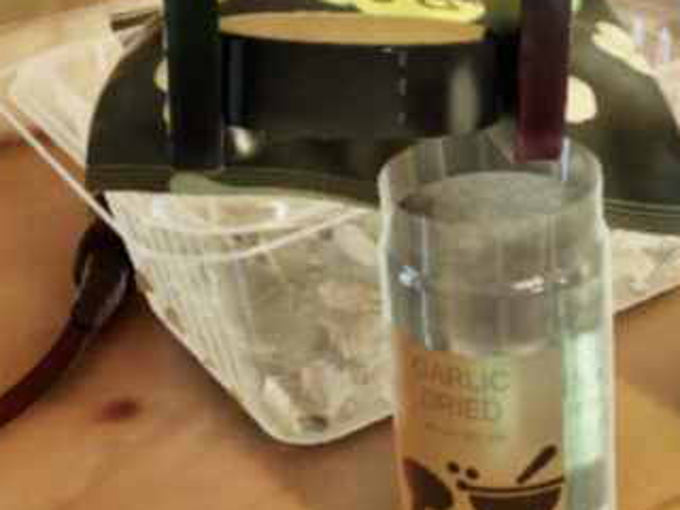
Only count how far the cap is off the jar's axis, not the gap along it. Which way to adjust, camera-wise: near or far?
Far.

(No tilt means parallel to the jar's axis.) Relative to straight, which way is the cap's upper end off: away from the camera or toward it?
Its upper end is off away from the camera.

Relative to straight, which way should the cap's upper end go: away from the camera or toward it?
Its upper end should go toward the camera.

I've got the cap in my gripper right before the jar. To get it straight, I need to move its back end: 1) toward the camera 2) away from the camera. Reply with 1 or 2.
1

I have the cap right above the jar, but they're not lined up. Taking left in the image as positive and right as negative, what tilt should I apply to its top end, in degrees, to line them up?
7°

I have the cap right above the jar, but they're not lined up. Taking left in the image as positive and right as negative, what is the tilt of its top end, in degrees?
-7°

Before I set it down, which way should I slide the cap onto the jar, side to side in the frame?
Right

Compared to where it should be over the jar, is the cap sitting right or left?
left
